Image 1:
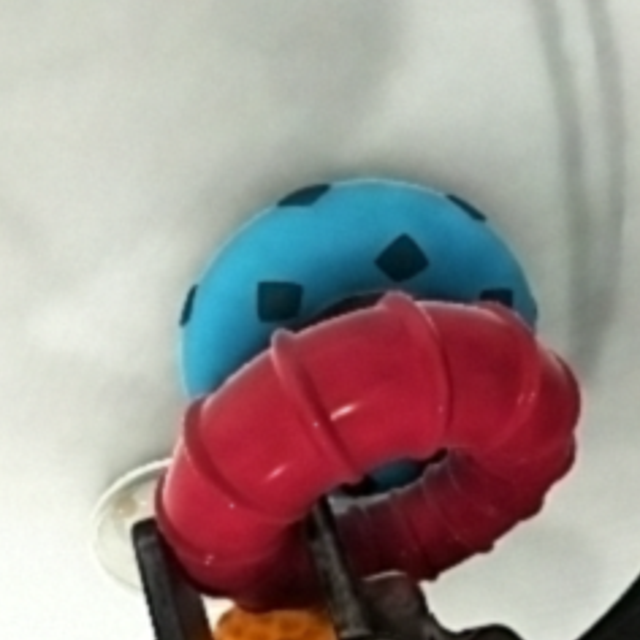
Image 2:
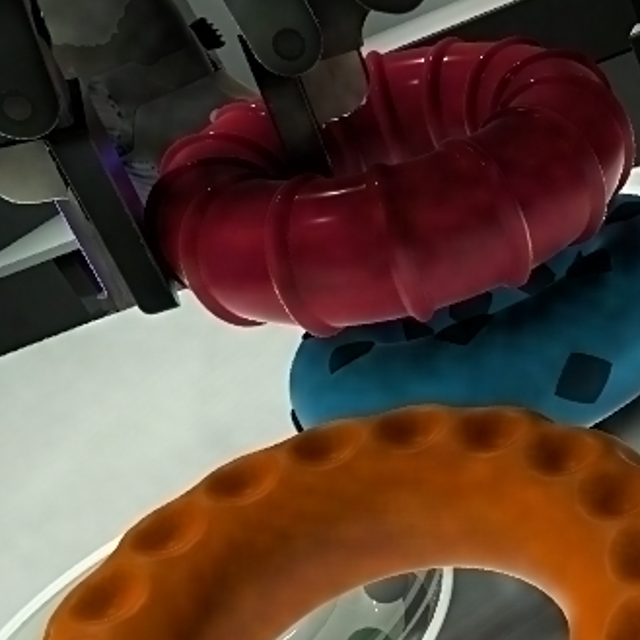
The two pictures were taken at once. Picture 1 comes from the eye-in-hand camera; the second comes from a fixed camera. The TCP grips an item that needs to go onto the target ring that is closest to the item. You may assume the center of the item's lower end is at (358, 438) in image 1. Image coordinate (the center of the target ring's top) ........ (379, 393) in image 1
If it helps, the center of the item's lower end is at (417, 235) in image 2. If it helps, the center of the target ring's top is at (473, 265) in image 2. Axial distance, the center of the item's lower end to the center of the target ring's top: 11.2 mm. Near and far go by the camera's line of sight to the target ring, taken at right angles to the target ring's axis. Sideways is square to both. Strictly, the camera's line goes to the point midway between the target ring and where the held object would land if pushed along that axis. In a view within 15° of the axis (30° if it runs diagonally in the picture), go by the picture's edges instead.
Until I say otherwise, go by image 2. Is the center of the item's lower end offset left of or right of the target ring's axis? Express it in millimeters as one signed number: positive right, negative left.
-7.9
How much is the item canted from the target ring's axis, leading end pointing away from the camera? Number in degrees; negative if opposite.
9.9
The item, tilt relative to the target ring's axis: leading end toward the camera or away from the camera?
Away
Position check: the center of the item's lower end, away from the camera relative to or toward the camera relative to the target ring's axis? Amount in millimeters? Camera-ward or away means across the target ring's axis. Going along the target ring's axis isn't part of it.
2.8 mm toward
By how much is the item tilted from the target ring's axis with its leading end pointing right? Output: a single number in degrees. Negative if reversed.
-6.6
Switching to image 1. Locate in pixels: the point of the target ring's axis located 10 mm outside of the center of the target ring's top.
(389, 420)
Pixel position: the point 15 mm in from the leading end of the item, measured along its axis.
(380, 491)
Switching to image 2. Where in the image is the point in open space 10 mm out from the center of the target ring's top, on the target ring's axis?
(453, 222)
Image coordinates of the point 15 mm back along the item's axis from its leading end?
(394, 167)
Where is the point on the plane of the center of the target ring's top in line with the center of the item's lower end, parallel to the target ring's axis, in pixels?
(441, 283)
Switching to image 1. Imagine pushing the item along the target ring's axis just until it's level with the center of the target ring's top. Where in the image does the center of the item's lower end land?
(349, 408)
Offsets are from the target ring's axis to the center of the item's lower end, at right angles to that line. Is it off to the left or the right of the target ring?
left
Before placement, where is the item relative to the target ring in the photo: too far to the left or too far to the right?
It's too far to the left.
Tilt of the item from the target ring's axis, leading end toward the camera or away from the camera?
Toward
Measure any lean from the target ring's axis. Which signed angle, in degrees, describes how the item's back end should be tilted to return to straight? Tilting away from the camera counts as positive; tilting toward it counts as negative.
-11.0°
